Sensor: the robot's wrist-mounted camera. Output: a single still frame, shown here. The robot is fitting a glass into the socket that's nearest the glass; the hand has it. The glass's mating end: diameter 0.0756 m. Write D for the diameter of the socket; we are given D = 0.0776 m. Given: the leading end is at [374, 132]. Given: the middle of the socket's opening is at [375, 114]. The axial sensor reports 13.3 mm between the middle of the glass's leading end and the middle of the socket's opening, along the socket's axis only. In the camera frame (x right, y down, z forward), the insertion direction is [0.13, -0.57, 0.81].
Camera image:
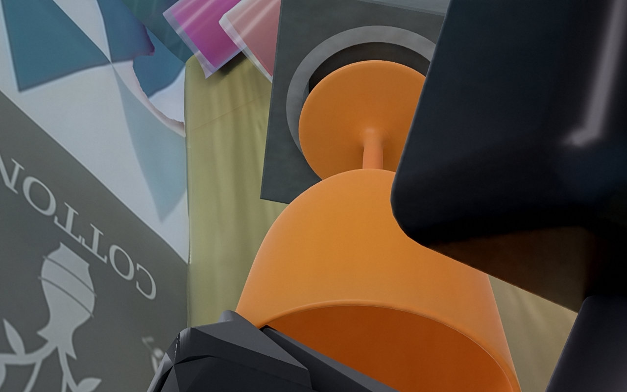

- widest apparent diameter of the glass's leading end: 152 px
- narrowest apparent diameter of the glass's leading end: 136 px
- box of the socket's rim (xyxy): [301, 42, 452, 177]
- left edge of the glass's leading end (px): [299, 127]
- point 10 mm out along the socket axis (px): [374, 124]
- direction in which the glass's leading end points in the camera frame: [0.10, -0.54, 0.84]
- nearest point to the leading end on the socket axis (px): [374, 127]
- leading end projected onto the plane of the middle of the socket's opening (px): [375, 120]

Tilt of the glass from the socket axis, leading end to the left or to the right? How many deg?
left, 1 degree

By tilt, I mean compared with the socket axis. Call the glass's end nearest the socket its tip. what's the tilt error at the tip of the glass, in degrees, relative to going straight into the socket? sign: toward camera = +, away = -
-2°

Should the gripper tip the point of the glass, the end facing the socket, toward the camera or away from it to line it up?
Toward the camera

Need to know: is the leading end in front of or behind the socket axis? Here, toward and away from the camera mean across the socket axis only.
behind
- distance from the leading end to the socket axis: 3.1 mm
